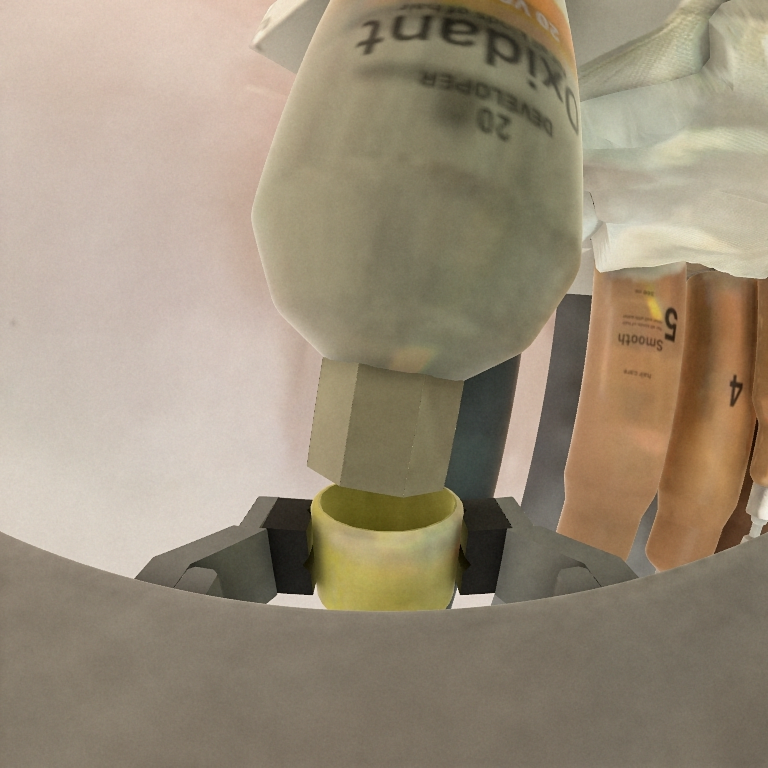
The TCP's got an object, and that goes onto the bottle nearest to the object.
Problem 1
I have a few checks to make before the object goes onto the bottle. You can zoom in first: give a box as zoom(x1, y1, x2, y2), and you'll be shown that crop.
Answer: zoom(270, 390, 530, 650)
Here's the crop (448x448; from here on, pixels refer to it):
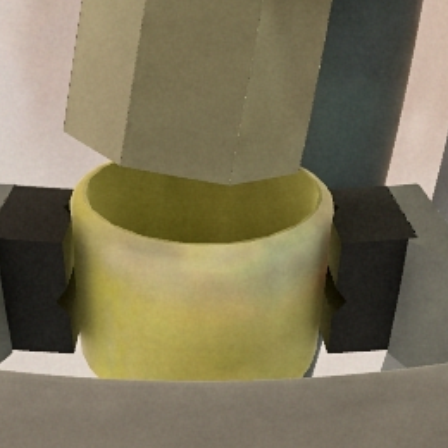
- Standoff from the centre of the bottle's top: 7 mm
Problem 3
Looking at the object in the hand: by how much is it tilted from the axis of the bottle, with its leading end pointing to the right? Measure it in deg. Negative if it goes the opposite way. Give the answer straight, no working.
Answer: -8
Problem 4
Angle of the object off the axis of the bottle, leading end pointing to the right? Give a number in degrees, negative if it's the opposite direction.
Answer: -8
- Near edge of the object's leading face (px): [195, 252]
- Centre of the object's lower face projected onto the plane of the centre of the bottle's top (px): [212, 133]
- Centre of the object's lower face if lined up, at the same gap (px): [173, 199]
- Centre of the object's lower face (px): [202, 188]
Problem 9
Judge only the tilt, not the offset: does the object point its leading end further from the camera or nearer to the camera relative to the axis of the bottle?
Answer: Nearer
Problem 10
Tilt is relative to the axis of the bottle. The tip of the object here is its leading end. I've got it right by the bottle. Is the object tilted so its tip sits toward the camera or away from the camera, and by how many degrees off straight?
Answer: Tip toward the camera, 4°
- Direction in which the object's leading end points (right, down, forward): [0.02, -0.99, -0.11]
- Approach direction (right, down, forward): [0.16, -0.99, -0.05]
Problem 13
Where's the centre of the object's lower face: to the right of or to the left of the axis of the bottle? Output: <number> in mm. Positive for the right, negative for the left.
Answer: 3
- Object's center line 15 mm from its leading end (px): [200, 285]
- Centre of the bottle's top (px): [183, 140]
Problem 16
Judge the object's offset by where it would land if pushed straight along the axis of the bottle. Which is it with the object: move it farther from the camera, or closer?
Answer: Move it closer to the camera, 6 mm.
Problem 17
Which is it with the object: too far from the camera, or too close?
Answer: Too far from the camera, 6 mm.
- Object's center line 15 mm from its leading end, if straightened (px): [183, 288]
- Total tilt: 9°
